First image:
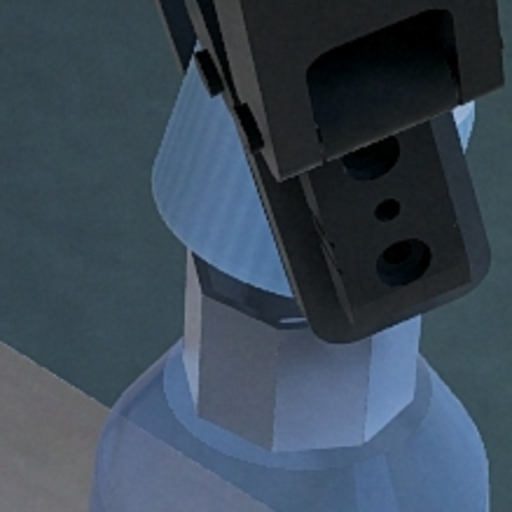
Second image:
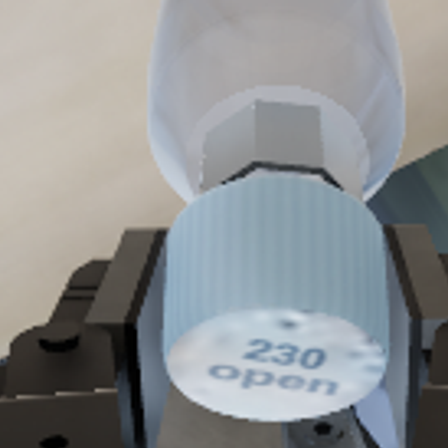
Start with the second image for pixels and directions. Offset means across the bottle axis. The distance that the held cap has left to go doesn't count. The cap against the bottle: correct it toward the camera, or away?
away

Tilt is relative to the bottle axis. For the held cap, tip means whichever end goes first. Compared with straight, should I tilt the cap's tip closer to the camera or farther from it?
Farther from the camera.

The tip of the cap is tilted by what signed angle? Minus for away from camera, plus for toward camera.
+13°
